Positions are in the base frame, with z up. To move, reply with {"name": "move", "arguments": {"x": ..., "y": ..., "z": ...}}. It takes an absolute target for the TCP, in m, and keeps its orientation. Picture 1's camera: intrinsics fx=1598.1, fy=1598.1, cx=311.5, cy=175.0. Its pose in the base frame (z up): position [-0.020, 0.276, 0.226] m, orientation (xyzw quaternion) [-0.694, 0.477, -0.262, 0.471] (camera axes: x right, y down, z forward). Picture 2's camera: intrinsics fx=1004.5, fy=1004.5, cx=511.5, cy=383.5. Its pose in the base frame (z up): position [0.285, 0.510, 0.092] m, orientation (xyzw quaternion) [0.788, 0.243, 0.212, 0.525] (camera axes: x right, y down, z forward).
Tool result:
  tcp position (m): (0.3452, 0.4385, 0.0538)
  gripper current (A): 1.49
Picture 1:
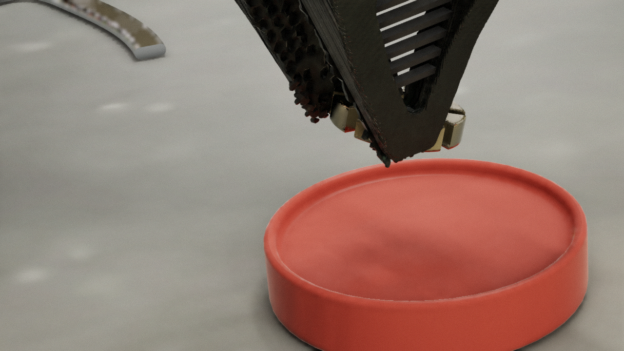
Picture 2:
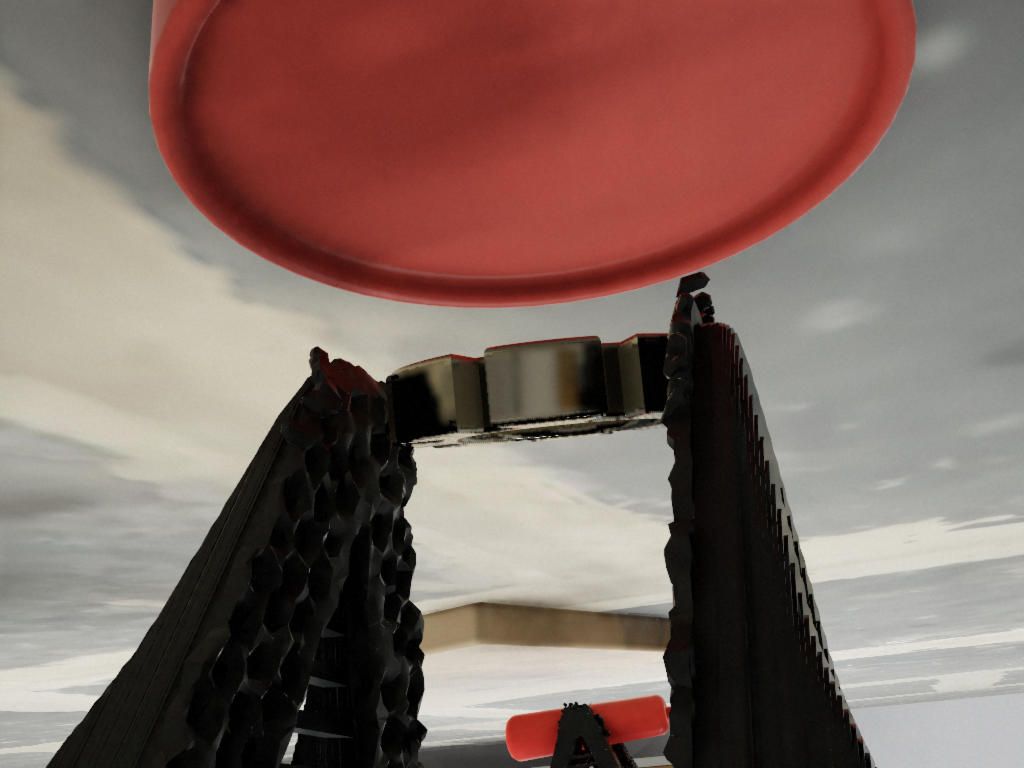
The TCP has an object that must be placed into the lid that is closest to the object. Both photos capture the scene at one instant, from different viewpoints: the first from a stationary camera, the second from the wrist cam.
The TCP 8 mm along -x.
{"name": "move", "arguments": {"x": 0.3372, "y": 0.4385, "z": 0.0538}}
